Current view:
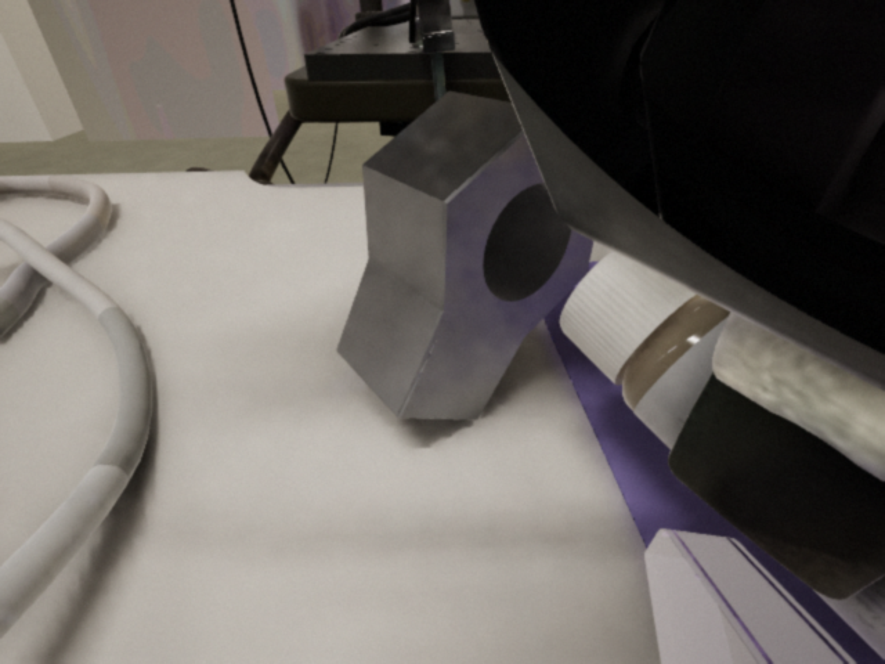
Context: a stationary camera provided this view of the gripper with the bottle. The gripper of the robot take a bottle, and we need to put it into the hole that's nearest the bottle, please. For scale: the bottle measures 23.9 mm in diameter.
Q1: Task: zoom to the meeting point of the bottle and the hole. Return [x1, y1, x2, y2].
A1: [350, 60, 760, 470]
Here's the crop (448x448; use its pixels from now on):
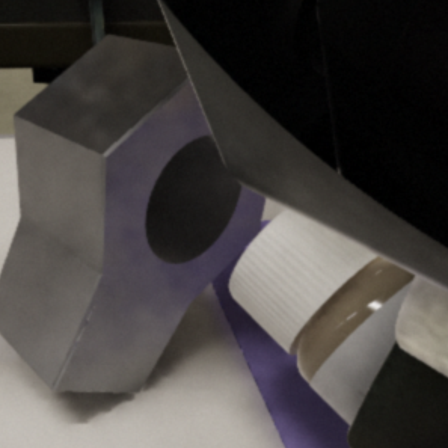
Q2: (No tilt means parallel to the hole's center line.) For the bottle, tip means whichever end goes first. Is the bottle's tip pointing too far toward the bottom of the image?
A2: No
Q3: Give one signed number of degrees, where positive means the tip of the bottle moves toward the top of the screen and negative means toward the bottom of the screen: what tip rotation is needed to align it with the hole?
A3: -14.1
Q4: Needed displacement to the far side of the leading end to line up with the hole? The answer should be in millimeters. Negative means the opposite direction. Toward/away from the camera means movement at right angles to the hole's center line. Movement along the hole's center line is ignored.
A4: +1.6
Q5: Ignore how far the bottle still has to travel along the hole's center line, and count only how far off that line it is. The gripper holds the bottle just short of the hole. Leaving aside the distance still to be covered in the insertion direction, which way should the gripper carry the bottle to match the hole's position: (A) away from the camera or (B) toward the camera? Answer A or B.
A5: A
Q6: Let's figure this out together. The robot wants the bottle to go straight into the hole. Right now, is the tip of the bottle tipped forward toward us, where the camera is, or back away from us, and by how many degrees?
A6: Forward toward us, 8.9 degrees.
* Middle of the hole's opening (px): (196, 202)
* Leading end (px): (276, 246)
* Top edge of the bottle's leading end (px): (324, 192)
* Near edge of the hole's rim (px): (155, 183)
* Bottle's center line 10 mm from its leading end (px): (326, 288)
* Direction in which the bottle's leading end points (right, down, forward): [-0.57, -0.67, 0.48]
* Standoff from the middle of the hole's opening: 19.7 mm
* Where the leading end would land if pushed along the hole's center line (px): (189, 205)
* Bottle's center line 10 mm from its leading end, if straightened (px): (333, 273)
